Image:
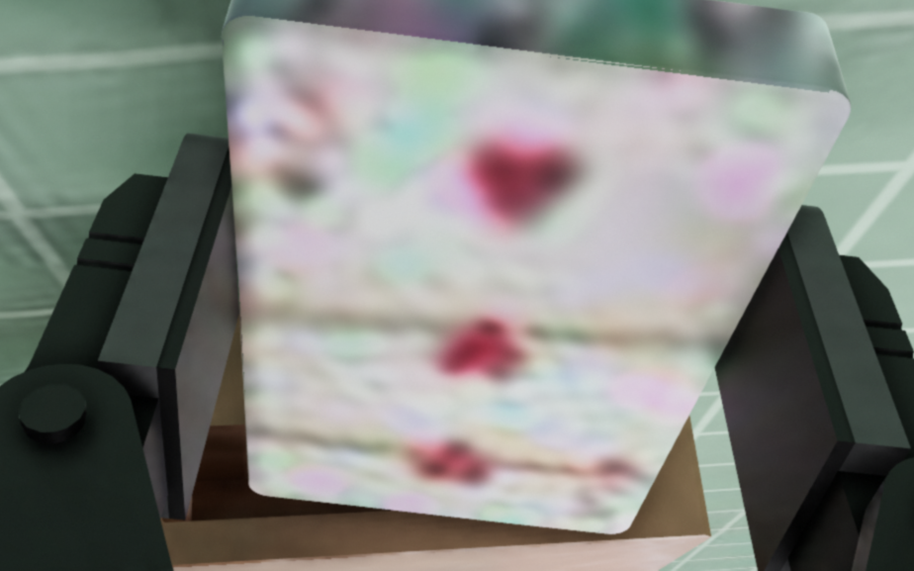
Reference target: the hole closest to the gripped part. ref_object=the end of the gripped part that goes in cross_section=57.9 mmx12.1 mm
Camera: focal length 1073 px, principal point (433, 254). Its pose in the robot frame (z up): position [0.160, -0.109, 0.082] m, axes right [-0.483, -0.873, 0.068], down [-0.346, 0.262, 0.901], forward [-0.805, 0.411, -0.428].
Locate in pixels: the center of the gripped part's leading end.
(442, 481)
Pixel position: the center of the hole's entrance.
(350, 465)
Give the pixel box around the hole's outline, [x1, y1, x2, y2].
[162, 412, 536, 522]
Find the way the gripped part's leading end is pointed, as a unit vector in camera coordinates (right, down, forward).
[-0.11, 0.65, 0.75]
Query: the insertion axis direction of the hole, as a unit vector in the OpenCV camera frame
[-0.08, 0.43, 0.90]
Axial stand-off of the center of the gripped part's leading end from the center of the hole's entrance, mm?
Can't tell exactly from nearly end-on: about 9 to 28 mm. A side view would help.
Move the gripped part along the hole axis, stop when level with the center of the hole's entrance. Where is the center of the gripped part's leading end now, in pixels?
(434, 501)
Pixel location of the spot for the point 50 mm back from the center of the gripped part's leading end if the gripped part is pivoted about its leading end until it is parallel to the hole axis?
(481, 375)
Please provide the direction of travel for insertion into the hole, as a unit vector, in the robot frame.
[-0.83, 0.55, 0.00]
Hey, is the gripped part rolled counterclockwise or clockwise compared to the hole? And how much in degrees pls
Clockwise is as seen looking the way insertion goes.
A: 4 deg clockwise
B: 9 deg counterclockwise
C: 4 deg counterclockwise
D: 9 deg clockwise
D
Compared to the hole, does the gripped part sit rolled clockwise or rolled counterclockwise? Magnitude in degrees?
clockwise, 9 deg
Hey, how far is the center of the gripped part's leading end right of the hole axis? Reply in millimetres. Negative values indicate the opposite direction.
14.2
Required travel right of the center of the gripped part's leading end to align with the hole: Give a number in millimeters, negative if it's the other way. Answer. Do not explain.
-14.2
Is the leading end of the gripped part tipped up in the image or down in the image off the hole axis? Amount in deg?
down, 15 deg
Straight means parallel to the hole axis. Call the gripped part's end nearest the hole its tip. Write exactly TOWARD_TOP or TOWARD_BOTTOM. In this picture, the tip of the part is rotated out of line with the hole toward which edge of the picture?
TOWARD_BOTTOM
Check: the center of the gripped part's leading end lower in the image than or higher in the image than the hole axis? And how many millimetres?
lower, 5.8 mm
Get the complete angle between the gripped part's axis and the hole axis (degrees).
15 deg
